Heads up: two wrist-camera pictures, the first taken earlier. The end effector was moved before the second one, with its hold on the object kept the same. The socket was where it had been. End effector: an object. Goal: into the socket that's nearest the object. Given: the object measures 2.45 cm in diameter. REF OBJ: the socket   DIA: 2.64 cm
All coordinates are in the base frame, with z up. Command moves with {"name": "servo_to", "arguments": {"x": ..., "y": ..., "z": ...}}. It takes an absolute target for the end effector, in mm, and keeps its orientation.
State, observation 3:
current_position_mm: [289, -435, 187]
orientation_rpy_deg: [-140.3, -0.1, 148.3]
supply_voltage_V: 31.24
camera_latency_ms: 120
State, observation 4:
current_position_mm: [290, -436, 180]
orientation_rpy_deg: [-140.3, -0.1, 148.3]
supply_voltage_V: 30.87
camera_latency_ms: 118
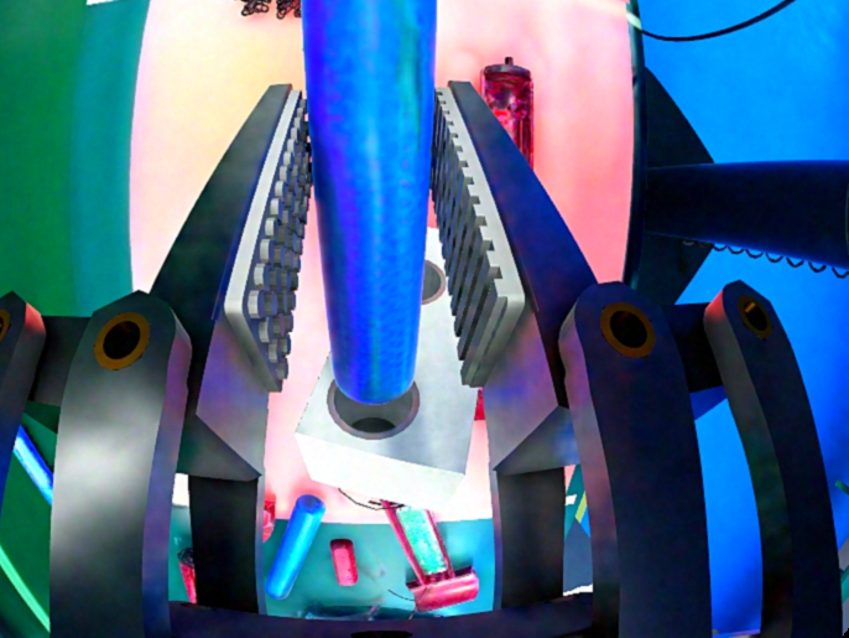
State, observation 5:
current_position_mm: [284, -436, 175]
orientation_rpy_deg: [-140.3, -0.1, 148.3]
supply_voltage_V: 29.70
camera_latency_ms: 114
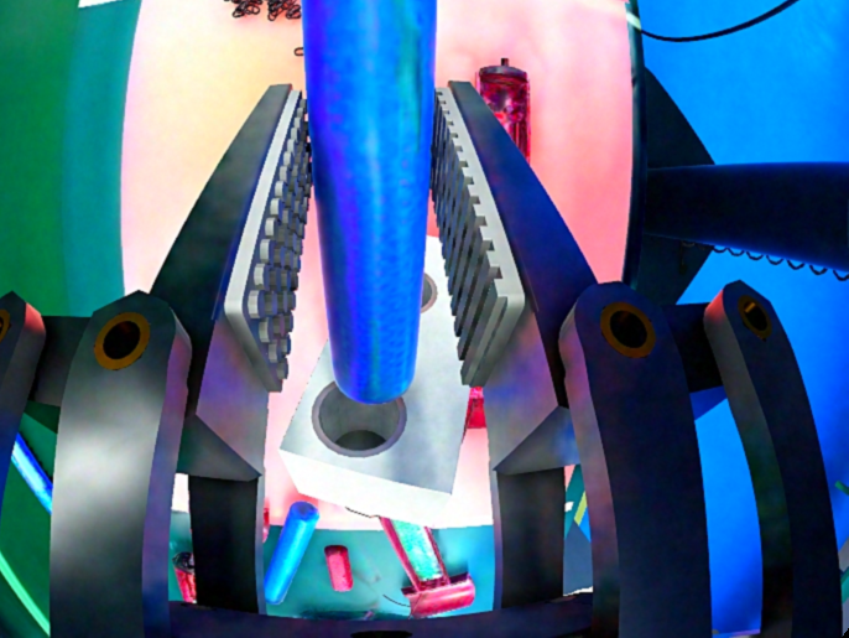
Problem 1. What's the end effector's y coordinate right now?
-436 mm
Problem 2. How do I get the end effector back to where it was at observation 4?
{"name": "servo_to", "arguments": {"x": 290, "y": -436, "z": 180}}
